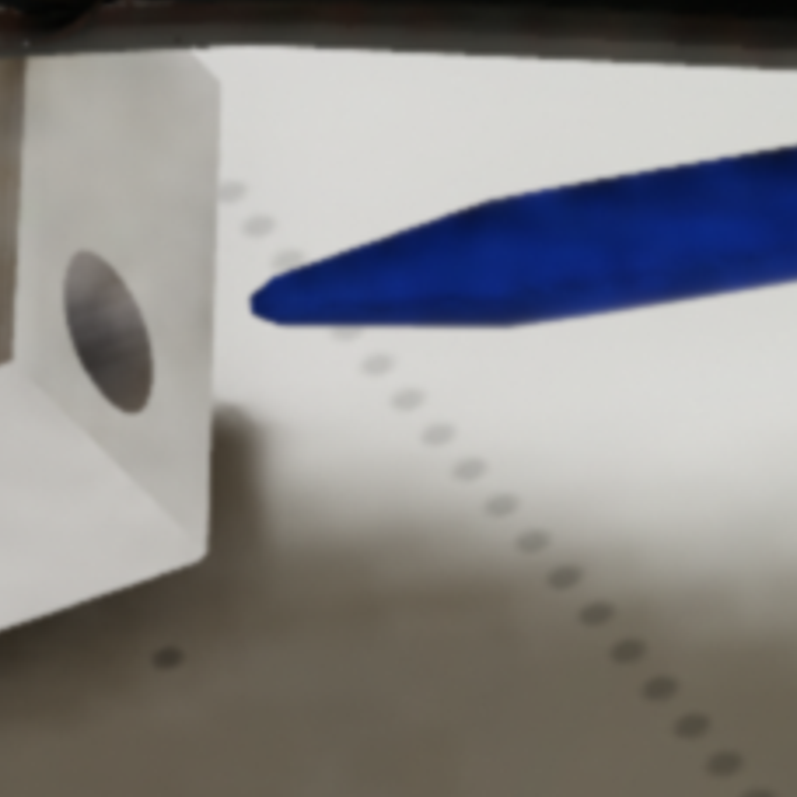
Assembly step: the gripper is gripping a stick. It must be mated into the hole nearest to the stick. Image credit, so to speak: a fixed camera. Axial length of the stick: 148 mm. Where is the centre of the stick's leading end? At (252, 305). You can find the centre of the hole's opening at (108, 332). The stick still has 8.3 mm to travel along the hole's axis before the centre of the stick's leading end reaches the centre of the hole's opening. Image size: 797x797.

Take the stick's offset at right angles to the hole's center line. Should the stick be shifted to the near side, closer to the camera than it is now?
No

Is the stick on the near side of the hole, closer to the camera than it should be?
Yes

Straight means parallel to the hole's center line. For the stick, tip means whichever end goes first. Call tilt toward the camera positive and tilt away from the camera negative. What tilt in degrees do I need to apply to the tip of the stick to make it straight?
-8°

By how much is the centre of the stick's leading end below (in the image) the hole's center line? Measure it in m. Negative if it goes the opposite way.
+0.001

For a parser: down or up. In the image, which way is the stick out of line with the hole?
down
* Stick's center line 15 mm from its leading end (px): (555, 254)
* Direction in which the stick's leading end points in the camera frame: [-0.93, 0.14, 0.34]
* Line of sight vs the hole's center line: 64°
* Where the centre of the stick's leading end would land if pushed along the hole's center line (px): (104, 359)
